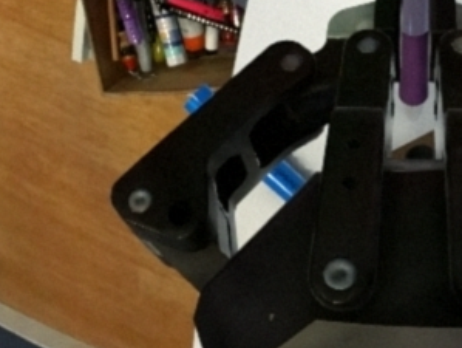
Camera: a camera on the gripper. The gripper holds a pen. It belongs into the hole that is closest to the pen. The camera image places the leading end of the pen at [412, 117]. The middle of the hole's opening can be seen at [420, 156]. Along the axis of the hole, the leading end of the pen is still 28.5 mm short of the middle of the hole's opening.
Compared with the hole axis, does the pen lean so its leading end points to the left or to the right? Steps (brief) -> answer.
Leading end at [412, 117]
50 mm back along its center line: [414, 31]
If it were straight, that would be at [398, 20]
The difference has a component of 13.9 px to the right
At about 2.91 px/mm, that's 13.9 / 2.91 = 4.8 mm
Its tail end leans asin(4.8 / 50) = 6° that way, so its leading end points to the left
So: Left

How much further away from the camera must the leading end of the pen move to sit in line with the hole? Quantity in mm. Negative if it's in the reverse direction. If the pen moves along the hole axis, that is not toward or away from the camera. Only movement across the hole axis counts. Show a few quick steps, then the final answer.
Leading end at [412, 117], hole at [420, 156]
Gap along the axis ≈ 28.5 mm
Pushed straight in, it lands at [419, 160]
Its miss has a component of 4.5 px nearer to the camera
Scale that way ≈ 1.74 px/mm
Offset = 4.5 / 1.74 = 2.6 mm
So: 2.6

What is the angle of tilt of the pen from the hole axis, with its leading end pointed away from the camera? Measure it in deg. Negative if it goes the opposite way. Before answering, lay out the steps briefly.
If it were straight, the pen would be seen about 43° from end-on
It's seen about 36° from end-on
Its tail end leans 43 - 36 = 7° nearer to the camera, so its leading end points further from the camera
So: 7

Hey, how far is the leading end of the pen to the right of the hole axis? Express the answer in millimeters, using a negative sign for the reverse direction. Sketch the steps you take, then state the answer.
Leading end at [412, 117], hole at [420, 156]
Gap along the axis ≈ 28.5 mm
Pushed straight in, it lands at [419, 160]
Its miss has a component of 1.9 px to the left
Scale that way ≈ 2.26 px/mm
Offset = 1.9 / 2.26 = 0.8 mm
So: -0.8

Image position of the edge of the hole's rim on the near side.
[422, 166]
